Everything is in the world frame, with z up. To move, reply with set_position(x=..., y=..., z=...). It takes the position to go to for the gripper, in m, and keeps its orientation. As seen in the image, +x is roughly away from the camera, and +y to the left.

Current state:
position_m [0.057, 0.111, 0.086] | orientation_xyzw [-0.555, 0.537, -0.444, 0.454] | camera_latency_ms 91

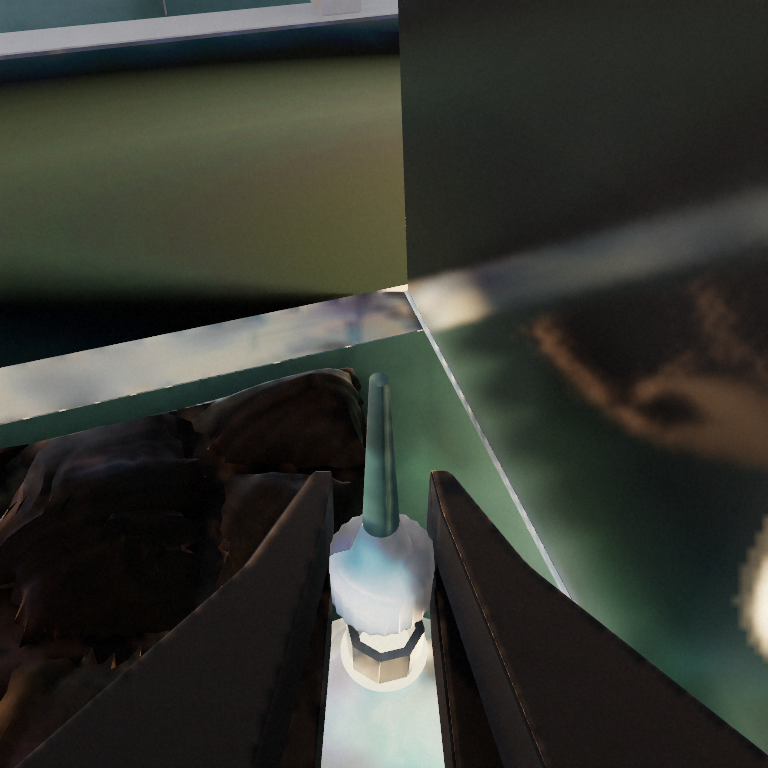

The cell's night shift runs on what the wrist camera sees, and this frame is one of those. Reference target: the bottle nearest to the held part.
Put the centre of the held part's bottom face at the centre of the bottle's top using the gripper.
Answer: set_position(x=0.053, y=0.110, z=0.082)

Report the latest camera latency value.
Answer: 91 ms
